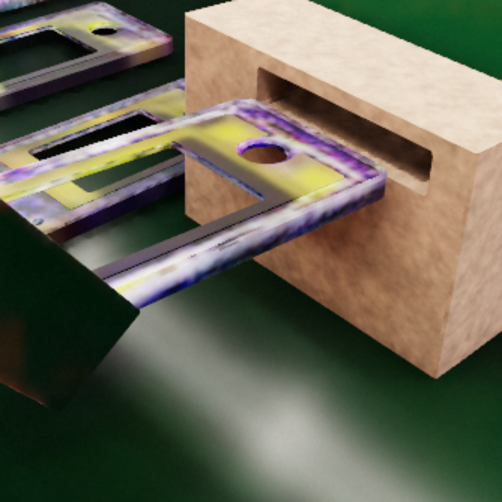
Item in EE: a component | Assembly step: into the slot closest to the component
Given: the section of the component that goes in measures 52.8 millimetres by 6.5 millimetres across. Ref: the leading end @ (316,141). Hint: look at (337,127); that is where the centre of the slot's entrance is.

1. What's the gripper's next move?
Shift the component 7.1 mm nearer to the camera. Then slide it straight in.
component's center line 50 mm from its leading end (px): (149,204)
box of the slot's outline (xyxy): [255, 65, 433, 197]
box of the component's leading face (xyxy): [251, 95, 392, 193]
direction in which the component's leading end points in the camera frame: [0.72, -0.33, 0.61]
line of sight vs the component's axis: 50°
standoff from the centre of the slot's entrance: 1.6 mm
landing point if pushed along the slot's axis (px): (321,140)
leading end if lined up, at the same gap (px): (332,129)
